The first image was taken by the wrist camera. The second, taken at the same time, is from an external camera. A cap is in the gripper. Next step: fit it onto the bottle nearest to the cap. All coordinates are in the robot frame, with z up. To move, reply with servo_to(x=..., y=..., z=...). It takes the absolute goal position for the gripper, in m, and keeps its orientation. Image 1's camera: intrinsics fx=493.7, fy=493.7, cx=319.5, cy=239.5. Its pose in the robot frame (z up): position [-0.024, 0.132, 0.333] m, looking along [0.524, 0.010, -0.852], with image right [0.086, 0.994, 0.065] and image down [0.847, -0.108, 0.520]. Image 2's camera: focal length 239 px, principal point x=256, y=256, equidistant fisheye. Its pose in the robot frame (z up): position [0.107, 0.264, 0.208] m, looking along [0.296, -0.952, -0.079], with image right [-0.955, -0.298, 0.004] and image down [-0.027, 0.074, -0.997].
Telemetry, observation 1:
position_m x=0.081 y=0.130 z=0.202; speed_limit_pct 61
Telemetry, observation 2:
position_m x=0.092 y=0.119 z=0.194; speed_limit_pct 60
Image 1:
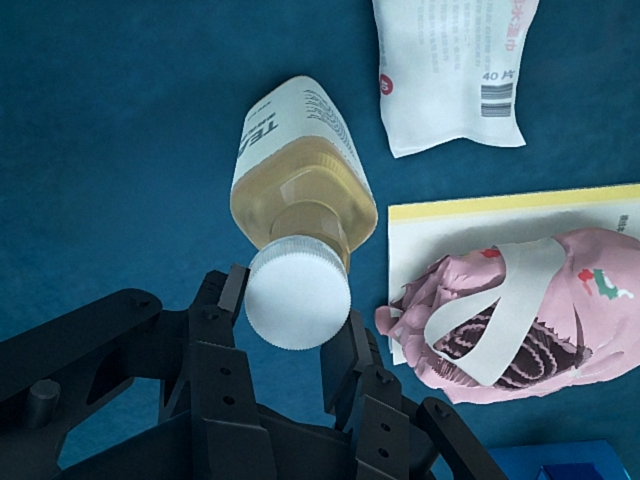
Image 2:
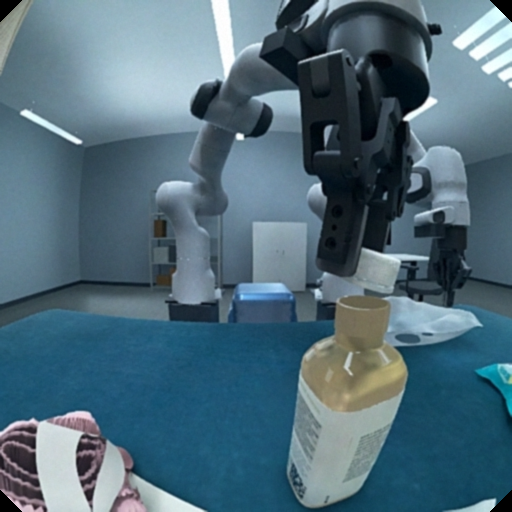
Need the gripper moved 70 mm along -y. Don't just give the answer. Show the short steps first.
Now at x=0.092 y=0.119 z=0.194
Move by x=0.000 y=-0.070 z=0.000
x: 0.092 + 0.000 = 0.092
y: 0.119 - 0.070 = 0.049
z: 0.194 + 0.000 = 0.194
Final answer: servo_to(x=0.092, y=0.049, z=0.194)

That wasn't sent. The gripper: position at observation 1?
x=0.081 y=0.130 z=0.202
